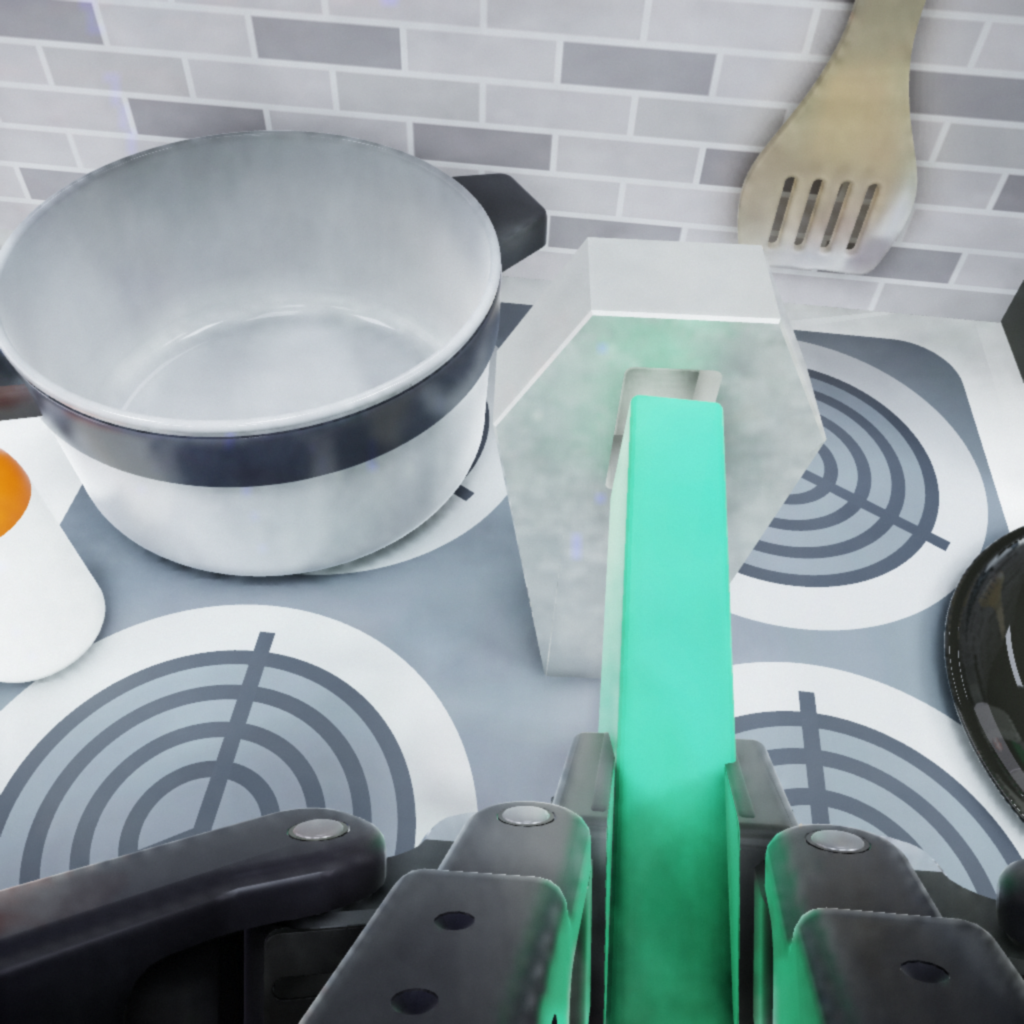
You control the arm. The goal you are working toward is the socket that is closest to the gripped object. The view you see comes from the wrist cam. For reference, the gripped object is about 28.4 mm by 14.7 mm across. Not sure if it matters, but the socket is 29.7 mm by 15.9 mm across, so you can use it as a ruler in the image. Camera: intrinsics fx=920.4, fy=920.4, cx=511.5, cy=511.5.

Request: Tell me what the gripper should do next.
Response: Swing the gripped object's rear end 5° right and 4° toward the camera, pivoting on its leading end. Then slide it straight in.
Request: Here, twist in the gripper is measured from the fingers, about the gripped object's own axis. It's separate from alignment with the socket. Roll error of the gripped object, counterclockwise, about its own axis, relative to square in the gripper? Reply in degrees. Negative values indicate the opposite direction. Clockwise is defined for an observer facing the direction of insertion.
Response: -9
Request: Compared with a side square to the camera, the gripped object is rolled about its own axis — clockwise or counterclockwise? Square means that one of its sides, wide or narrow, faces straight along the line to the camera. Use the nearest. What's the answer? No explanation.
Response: Clockwise
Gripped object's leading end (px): (663, 451)
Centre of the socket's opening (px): (660, 434)
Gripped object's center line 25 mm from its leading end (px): (661, 576)
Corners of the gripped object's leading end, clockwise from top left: (631, 390), (724, 399), (690, 503), (609, 495)
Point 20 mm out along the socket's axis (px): (669, 523)
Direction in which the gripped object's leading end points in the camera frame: [0.10, -0.81, 0.57]
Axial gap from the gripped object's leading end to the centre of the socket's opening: 4.1 mm
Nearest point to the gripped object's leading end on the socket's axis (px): (662, 451)
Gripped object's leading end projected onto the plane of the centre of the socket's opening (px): (661, 434)
